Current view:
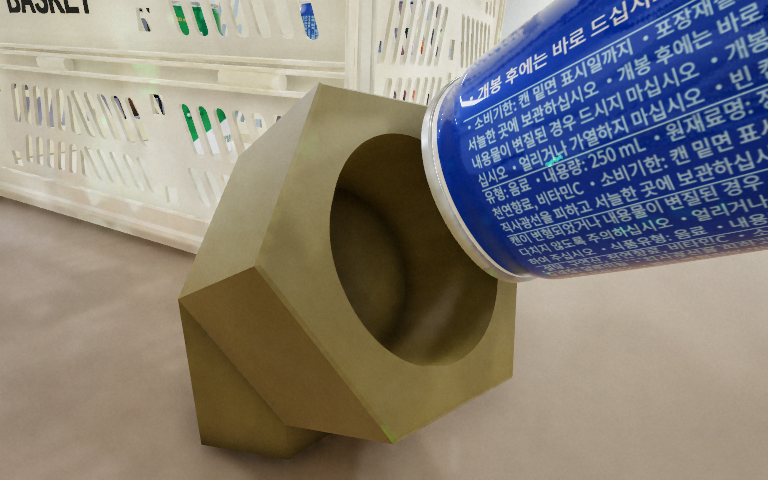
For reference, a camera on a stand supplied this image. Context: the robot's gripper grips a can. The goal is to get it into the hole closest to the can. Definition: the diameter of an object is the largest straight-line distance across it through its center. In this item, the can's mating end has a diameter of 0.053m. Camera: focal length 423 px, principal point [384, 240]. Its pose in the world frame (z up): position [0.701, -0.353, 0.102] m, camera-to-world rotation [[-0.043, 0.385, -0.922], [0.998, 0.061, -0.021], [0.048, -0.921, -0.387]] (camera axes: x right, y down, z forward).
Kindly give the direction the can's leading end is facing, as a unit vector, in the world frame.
[-0.57, -0.64, -0.52]
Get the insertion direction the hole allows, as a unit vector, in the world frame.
[-0.55, -0.65, -0.52]
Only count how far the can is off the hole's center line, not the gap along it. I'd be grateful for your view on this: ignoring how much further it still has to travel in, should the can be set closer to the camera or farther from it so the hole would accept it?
closer
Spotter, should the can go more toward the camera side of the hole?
Yes
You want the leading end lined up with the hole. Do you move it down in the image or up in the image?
Down
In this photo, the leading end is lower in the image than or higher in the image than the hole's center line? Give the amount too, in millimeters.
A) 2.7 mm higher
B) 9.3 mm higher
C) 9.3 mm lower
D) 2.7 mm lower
B
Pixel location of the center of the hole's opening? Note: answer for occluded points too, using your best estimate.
[427, 244]
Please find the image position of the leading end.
[497, 177]
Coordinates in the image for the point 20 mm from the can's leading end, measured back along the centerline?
[580, 145]
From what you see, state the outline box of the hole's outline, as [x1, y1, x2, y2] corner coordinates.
[329, 134, 497, 367]
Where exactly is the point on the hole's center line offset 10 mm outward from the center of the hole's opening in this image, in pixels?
[460, 234]
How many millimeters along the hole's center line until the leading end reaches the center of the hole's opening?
13.7 mm
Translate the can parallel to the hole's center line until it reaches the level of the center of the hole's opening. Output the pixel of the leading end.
[452, 195]
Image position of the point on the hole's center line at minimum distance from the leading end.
[474, 230]
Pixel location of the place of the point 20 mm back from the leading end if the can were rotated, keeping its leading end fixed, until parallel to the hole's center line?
[581, 144]
